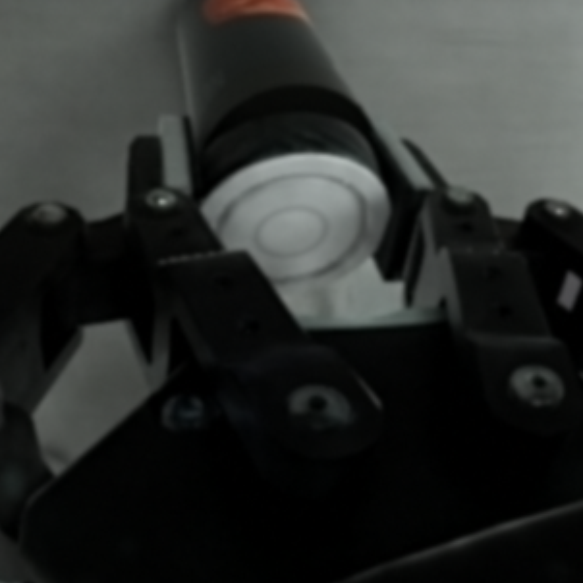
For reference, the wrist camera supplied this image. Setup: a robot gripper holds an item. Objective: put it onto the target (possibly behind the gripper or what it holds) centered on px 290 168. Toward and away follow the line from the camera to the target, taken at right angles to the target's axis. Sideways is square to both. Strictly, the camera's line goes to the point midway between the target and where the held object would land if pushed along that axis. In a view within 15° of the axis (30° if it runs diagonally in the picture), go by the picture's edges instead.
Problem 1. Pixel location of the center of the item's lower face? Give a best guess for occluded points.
(282, 188)
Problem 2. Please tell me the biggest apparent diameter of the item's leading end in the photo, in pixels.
192 px
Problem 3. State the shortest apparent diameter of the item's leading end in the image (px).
135 px
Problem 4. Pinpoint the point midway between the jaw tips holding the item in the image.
(266, 151)
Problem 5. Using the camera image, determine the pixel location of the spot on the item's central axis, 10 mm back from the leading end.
(289, 222)
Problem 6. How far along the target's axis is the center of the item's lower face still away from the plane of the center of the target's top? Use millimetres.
6.6 mm
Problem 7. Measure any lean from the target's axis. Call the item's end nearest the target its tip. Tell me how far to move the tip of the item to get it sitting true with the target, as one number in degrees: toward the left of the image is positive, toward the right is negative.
4.1°
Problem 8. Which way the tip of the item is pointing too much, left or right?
It points too much to the right.
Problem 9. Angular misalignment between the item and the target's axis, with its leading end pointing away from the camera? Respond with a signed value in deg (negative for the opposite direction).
-9.8
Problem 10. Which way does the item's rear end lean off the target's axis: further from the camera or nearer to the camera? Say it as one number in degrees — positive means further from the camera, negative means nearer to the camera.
9.8
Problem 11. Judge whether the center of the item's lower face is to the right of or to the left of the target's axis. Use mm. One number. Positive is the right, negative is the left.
-3.0
